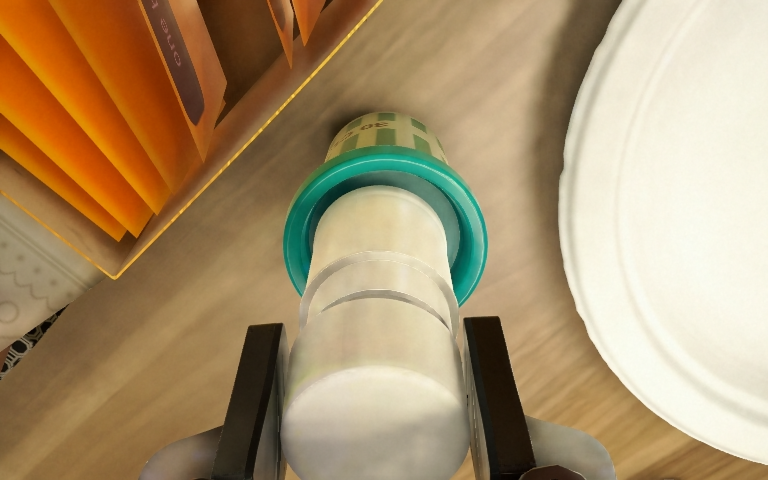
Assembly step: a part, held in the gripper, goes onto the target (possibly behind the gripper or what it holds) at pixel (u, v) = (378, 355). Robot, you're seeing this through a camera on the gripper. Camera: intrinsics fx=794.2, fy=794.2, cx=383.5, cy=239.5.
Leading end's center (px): [375, 368]
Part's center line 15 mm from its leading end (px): [375, 424]
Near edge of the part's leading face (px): [377, 296]
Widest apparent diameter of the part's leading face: 172 px
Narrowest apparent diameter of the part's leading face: 134 px
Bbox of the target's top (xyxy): [302, 289, 455, 416]
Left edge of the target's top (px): [300, 353]
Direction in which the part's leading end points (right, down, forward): [-0.01, -0.51, 0.86]
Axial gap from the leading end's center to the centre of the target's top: 3.9 mm
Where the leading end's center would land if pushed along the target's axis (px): [375, 356]

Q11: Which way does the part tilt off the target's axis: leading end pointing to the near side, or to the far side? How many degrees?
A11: 4.1 degrees to the near side

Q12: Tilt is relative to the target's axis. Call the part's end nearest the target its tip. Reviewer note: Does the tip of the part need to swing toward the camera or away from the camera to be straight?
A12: The tip needs to swing 4.1° away from the camera.

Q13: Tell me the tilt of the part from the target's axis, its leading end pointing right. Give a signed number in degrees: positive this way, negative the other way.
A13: -1.6

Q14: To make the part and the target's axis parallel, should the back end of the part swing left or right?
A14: Left
